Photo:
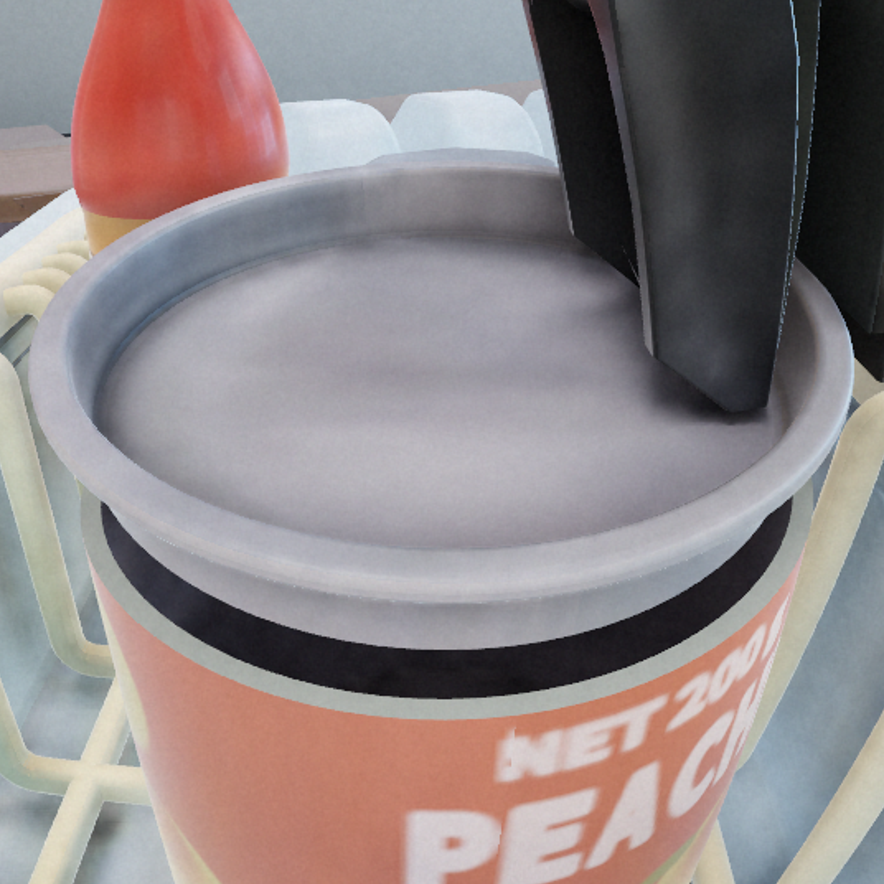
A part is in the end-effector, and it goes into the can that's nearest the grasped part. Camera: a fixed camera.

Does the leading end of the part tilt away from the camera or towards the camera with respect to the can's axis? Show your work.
If it were straight, the part would be seen about 64° from end-on
It's seen about 58° from end-on
Its upper end leans 64 - 58 = 6° towards the camera, so its leading end points away from the camera
=> away
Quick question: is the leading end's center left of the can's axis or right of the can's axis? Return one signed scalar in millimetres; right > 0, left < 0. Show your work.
Leading end at [440, 383], can at [446, 453]
Gap along the axis ≈ 6.9 mm
Pushed straight in, it lands at [441, 454]
Its miss has a component of 5.4 px left
Scale that way ≈ 11.46 px/mm
Offset = 5.4 / 11.46 = 0.5 mm
=> -0.5
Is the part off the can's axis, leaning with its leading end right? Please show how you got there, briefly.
Leading end at [440, 383]
10 mm back along its center line: [441, 275]
If it were straight, that would be at [437, 270]
The difference has a component of 4.0 px right
At about 12.51 px/mm, that's 4.0 / 12.51 = 0.3 mm
Its upper end leans asin(0.3 / 10) = 2° that way, so its leading end points left
=> no
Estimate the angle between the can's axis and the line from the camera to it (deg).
60
